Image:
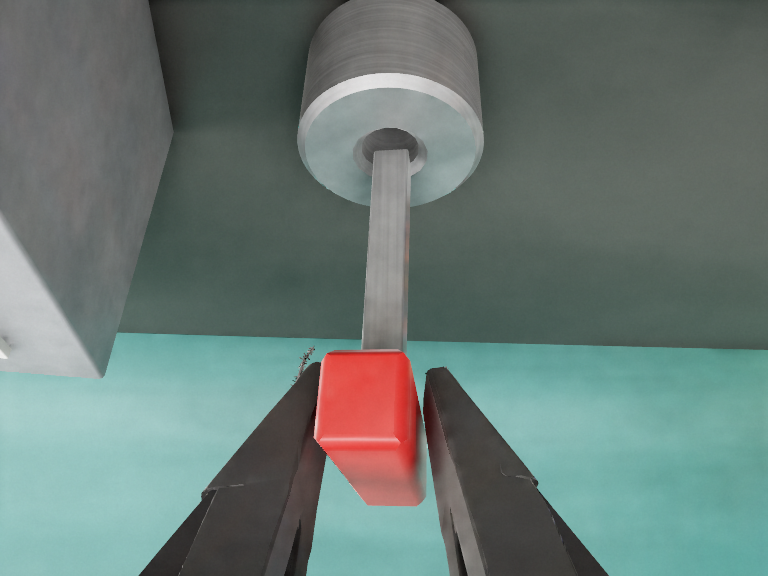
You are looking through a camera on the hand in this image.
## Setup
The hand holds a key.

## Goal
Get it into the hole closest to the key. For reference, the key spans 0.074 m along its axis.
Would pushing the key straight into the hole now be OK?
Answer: Yes. It's lined up and straight, so push it straight in.
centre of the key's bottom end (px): (392, 160)
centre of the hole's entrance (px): (390, 155)
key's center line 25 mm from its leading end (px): (389, 248)
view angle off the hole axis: 47°
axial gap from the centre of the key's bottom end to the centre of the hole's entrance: 1.2 mm
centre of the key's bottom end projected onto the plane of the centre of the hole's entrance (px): (392, 156)
